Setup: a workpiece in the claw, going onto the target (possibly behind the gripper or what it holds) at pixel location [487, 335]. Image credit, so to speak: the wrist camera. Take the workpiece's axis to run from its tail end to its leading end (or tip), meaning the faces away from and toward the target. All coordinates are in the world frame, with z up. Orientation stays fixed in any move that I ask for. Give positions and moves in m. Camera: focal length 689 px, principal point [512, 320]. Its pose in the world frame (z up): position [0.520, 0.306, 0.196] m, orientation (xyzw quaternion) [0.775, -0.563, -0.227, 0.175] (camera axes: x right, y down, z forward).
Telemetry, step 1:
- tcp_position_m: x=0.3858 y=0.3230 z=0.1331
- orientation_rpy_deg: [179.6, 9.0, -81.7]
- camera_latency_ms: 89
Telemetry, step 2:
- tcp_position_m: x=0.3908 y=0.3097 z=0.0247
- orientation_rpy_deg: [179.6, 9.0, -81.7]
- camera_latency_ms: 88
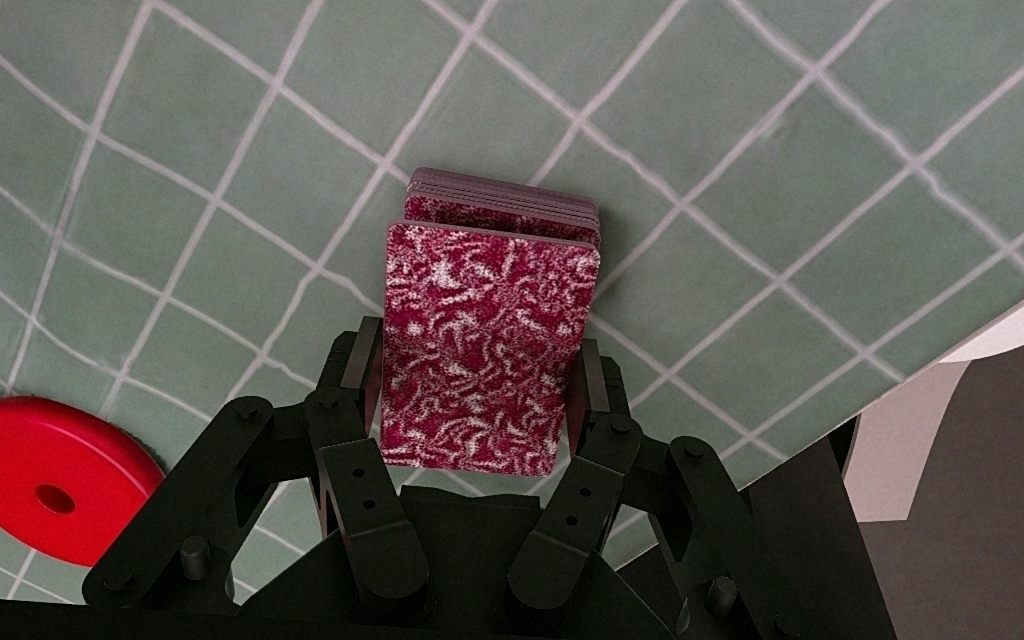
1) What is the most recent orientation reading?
[179.6, 9.0, -81.7]

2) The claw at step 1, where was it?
x=0.3858 y=0.3230 z=0.1331

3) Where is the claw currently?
x=0.3908 y=0.3097 z=0.0247
